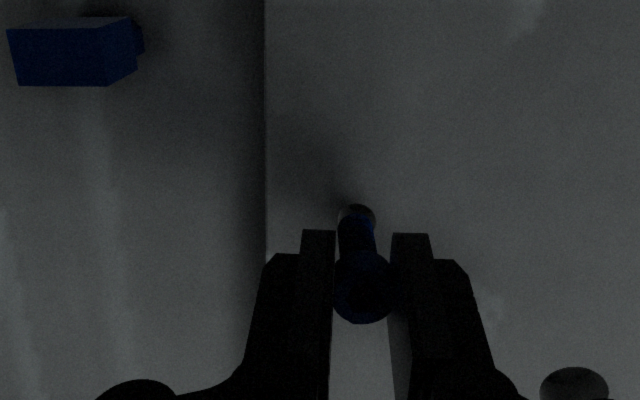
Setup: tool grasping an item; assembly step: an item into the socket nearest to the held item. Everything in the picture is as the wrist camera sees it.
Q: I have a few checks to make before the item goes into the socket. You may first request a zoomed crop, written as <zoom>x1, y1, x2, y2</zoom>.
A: <zoom>290, 170, 450, 330</zoom>
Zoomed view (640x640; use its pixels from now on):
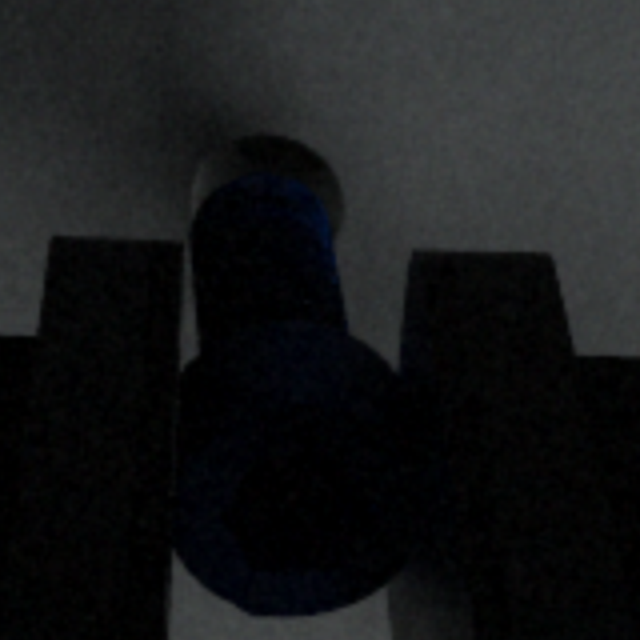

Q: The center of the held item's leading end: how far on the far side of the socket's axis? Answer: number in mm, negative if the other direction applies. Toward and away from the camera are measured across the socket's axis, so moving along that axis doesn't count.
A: -0.4

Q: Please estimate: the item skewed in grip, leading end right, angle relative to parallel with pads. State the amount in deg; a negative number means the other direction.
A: -3.0

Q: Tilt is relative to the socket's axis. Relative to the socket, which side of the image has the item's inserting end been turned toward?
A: Left

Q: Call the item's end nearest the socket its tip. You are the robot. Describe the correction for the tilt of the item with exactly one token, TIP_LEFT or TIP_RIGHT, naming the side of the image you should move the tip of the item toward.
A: TIP_RIGHT
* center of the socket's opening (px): (267, 204)
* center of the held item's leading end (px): (259, 233)
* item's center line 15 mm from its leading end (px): (278, 369)
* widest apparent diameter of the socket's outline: 149 px
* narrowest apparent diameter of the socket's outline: 131 px
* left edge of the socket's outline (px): (194, 187)
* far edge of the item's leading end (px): (245, 294)
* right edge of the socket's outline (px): (340, 222)
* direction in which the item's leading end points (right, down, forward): [-0.02, -0.45, 0.89]

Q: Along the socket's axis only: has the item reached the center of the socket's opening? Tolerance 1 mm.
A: no
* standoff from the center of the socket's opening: 4.7 mm
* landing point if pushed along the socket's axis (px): (267, 198)
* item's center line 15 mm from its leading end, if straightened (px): (229, 359)
